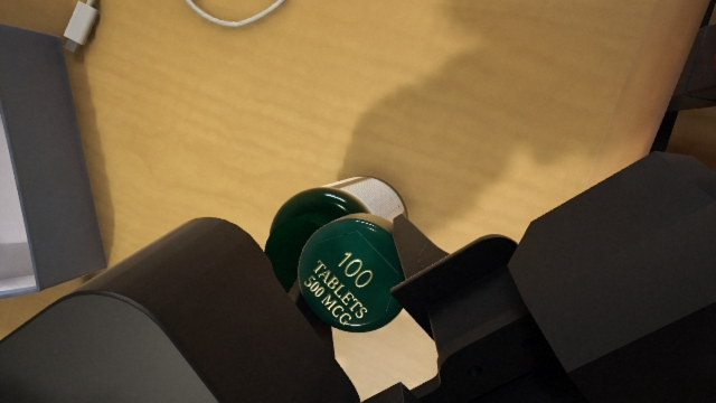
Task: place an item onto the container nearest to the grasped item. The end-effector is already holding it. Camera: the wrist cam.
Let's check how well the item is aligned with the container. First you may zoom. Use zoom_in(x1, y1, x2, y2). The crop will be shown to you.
zoom_in(130, 13, 520, 403)
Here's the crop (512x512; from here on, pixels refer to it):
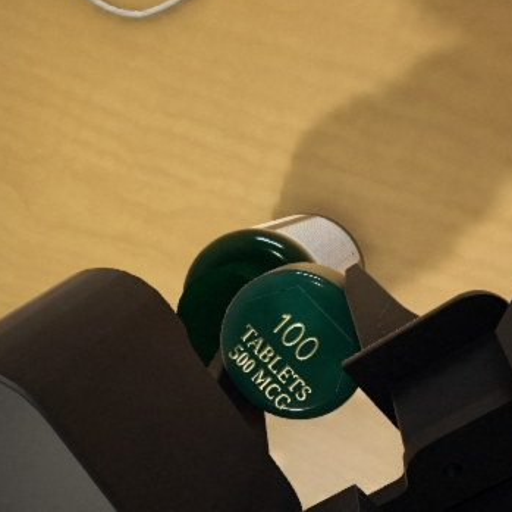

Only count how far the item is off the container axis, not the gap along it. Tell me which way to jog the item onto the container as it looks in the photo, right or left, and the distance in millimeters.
Left, 26.9 millimeters

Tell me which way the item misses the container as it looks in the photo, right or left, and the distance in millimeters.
Right, 26.9 millimeters

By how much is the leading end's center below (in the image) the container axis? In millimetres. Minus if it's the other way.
0.1

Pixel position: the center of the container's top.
(223, 321)

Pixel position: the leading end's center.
(307, 331)

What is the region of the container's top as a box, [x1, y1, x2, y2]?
[176, 270, 273, 372]

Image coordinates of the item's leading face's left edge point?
(240, 327)

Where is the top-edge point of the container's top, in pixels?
(223, 270)

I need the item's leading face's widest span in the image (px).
141

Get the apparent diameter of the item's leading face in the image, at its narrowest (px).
132

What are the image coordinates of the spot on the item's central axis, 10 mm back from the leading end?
(298, 340)

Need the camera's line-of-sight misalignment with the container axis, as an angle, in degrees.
25

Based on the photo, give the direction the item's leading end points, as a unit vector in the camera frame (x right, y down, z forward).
[0.24, -0.11, 0.96]

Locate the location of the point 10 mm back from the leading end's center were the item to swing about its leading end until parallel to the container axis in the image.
(297, 340)

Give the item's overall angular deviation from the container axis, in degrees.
1
